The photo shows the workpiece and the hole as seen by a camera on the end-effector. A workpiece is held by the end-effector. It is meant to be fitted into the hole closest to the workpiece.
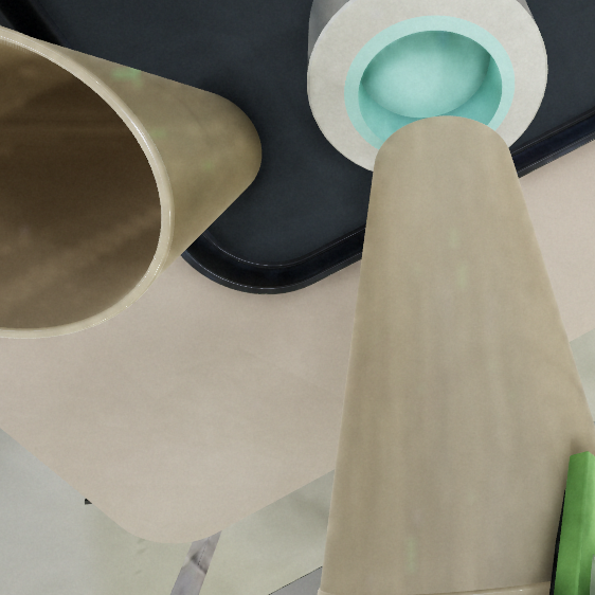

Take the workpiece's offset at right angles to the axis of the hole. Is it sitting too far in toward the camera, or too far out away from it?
Too far out away from it

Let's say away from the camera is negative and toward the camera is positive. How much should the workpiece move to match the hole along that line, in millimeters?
+14 mm

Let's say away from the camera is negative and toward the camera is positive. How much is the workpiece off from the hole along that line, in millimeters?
-14 mm

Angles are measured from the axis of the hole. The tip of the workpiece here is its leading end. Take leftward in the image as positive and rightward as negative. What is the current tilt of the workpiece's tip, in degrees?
-5°
